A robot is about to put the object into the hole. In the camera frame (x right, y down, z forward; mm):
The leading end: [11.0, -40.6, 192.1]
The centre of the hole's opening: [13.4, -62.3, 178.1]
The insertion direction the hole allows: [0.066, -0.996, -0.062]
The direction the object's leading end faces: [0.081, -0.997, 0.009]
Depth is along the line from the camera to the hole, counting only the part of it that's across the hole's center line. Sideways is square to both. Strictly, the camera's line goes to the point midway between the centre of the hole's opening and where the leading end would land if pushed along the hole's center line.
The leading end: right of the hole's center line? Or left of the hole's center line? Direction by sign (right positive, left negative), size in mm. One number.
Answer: -1.5
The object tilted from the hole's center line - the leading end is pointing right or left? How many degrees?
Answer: Right, 1 deg
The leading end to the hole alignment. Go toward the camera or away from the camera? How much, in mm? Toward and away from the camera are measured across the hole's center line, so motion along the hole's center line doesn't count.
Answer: Toward, 12.6 mm
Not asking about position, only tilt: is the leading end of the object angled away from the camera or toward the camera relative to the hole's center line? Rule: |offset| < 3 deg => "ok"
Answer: Away
